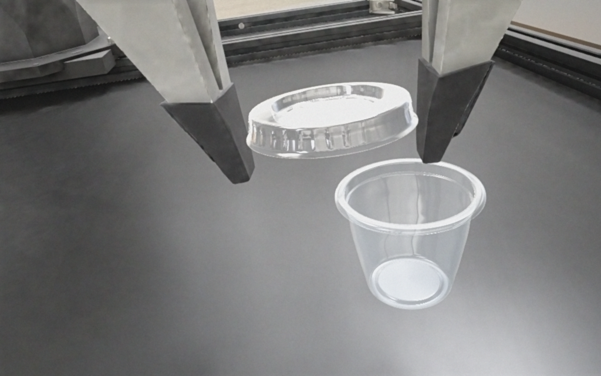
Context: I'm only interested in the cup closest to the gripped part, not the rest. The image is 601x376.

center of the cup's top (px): [407, 188]
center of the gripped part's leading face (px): [330, 127]
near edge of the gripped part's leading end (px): [324, 157]
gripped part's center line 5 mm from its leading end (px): [328, 109]
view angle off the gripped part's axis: 73 degrees
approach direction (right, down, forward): [0.12, 0.87, 0.47]
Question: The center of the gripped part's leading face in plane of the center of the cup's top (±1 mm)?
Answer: no
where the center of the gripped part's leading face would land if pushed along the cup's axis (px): [337, 196]
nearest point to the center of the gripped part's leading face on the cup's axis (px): [406, 118]
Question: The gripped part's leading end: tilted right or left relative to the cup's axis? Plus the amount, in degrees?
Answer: right, 2 degrees
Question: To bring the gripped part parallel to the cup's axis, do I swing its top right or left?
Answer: right
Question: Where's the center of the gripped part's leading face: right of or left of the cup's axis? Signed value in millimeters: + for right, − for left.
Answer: -20.8
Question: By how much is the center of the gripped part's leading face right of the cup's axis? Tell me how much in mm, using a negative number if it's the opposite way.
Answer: -20.8
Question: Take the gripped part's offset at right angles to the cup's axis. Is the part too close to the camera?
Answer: Yes.
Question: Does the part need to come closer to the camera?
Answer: No.
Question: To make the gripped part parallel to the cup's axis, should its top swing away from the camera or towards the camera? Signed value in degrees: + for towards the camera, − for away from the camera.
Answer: 4
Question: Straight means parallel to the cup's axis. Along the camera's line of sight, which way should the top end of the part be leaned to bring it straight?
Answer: Toward the camera
